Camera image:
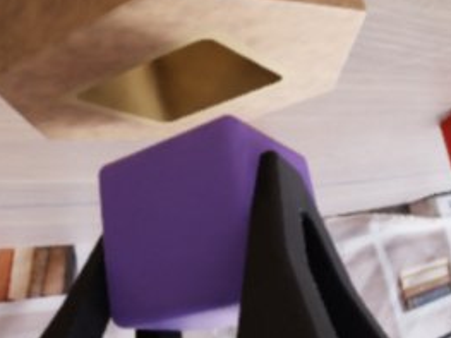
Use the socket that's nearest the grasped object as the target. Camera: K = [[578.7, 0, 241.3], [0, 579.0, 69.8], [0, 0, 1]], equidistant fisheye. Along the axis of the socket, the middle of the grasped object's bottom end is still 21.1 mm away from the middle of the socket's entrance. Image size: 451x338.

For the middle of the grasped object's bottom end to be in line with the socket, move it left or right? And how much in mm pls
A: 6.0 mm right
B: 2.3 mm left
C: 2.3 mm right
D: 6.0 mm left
B
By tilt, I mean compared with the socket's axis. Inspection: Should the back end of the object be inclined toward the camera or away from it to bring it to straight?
The back end should be inclined 9° away from the camera.
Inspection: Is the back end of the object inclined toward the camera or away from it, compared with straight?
The back end is inclined 9° toward the camera.
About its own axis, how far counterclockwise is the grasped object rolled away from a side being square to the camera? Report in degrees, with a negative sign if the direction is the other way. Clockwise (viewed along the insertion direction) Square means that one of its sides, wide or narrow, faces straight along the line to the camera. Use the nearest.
31
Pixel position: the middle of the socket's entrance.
[183, 87]
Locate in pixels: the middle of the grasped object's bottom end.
[204, 160]
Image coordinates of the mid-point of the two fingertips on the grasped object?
[203, 189]
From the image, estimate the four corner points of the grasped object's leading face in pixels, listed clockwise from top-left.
[94, 165], [229, 108], [306, 153], [187, 197]
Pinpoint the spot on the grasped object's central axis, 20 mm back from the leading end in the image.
[216, 232]
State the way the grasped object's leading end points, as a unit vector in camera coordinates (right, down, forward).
[-0.17, -0.85, 0.50]
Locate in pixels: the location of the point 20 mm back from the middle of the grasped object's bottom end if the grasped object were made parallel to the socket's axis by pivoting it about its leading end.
[219, 234]
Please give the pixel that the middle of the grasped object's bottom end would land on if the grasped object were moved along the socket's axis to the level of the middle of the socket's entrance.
[191, 86]
